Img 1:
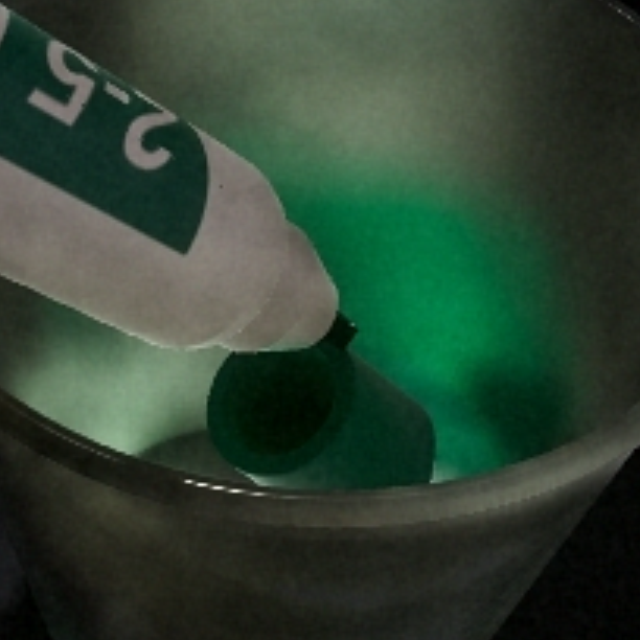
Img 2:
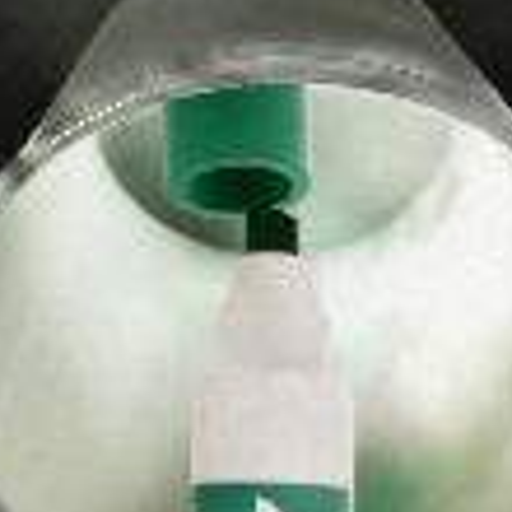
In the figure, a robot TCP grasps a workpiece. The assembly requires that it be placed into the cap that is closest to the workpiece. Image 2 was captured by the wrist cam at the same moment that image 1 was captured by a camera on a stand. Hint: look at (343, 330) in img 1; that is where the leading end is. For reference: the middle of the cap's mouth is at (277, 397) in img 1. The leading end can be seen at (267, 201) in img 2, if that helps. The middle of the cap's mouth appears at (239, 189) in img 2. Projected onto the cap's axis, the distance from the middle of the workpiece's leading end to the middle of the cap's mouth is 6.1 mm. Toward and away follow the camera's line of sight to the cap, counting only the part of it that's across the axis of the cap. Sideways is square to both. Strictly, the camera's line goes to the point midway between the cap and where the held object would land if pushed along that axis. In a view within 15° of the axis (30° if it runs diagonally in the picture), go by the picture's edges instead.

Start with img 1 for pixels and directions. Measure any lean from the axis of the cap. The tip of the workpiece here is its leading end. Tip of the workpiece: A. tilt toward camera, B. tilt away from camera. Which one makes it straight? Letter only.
B

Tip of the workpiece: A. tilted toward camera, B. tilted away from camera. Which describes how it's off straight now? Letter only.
A

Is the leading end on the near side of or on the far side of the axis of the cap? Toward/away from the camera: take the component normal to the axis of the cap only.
near side

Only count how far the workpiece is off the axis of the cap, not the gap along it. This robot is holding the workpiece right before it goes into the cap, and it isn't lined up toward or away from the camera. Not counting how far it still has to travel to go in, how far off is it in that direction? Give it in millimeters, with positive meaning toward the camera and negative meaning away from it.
+5 mm

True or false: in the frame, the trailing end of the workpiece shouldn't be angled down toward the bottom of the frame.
True

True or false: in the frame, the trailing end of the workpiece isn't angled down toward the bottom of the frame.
False

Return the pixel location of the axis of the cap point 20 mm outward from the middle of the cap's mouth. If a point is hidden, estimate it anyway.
(179, 316)

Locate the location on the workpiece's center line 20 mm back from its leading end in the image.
(207, 256)

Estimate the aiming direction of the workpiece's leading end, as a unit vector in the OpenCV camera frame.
[0.69, 0.23, 0.69]

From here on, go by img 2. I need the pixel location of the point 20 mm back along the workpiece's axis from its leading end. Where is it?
(267, 385)

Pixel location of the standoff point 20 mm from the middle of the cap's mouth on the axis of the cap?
(250, 353)

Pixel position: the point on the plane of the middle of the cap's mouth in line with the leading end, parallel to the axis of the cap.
(263, 151)

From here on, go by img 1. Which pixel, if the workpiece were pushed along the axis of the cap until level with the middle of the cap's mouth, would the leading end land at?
(368, 355)
